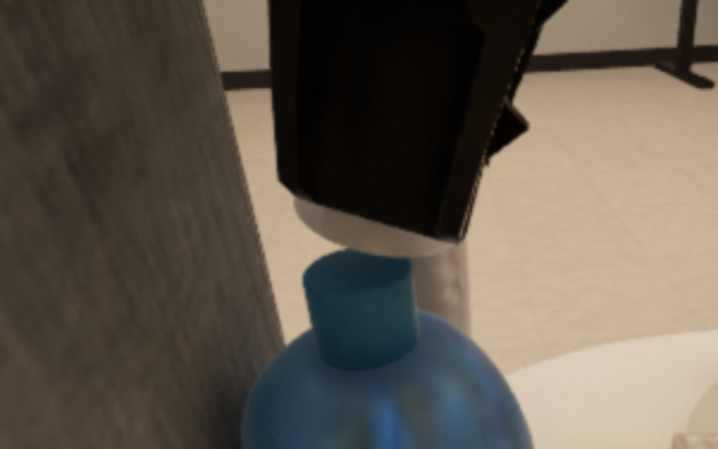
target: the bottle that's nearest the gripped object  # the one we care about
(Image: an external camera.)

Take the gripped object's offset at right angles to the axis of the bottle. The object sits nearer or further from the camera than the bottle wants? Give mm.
Further, 9.0 mm.
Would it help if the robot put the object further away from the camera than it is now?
No
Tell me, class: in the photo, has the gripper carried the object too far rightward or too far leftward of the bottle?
It has carried it too far rightward.
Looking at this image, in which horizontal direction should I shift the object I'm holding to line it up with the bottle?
To the left.
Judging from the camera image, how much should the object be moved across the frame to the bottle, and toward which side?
4.3 mm toward the left
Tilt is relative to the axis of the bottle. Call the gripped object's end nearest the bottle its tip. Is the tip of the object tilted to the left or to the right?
The tip is tilted to the left.
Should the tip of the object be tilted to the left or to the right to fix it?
The tip should be tilted to the right.
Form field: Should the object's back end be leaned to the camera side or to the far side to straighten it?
The back end should be leaned 5° to the far side.
